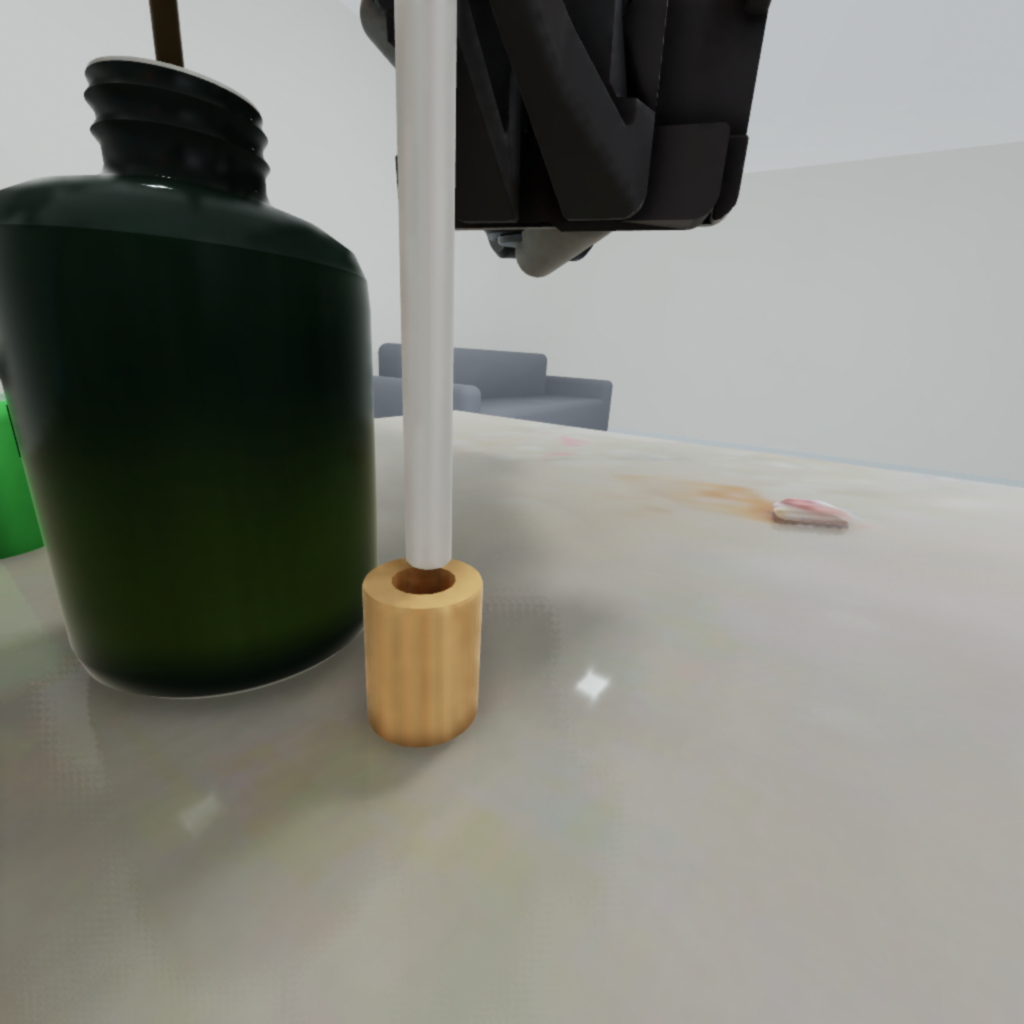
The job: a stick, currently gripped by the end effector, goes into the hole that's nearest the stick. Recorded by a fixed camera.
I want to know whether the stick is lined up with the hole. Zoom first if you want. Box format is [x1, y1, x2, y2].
[310, 350, 570, 610]
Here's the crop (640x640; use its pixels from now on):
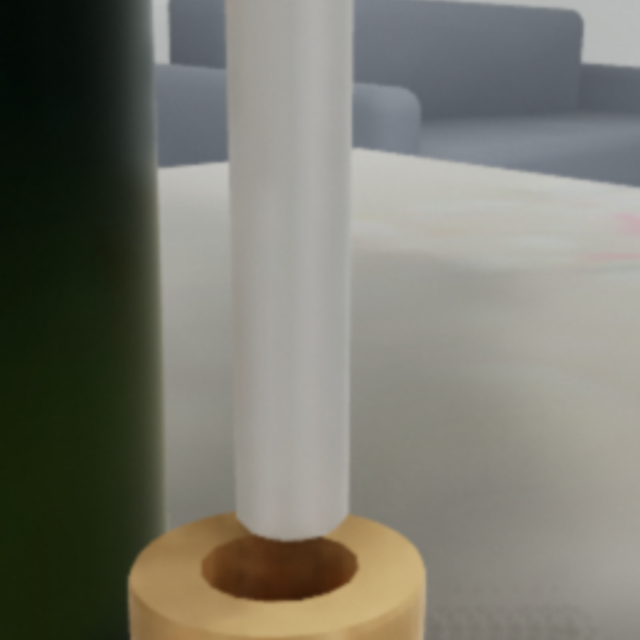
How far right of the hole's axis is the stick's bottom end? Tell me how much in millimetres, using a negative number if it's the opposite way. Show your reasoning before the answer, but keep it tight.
Lower end at [292, 520], hole at [280, 565]
Gap along the axis ≈ 2.7 mm
Pushed straight in, it lands at [292, 554]
Its miss has a component of 11.8 px right
Scale that way ≈ 14.11 px/mm
Offset = 11.8 / 14.11 = 0.8 mm
Answer: 0.8
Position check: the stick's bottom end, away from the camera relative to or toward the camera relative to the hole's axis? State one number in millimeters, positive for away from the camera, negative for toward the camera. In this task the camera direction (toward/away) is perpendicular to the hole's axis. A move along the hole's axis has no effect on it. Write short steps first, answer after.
Lower end at [292, 520], hole at [280, 565]
Gap along the axis ≈ 2.7 mm
Pushed straight in, it lands at [292, 554]
Its miss has a component of 10.0 px away from the camera
Scale that way ≈ 6.14 px/mm
Offset = 10.0 / 6.14 = 1.6 mm
Answer: 1.6
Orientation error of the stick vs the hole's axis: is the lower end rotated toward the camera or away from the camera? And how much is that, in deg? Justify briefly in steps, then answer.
If it were straight, the stick would be seen about 66° from end-on
It's seen about 66° from end-on
Its top leans 66 - 66 = 0°
Answer: 0°
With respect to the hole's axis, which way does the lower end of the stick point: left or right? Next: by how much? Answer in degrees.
1° right
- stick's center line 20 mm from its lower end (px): [290, 245]
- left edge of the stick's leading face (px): [235, 522]
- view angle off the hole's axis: 64°
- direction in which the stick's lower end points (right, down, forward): [-0.05, 0.95, 0.31]
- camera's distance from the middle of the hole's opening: 8.7 cm
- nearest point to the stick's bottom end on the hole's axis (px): [280, 530]
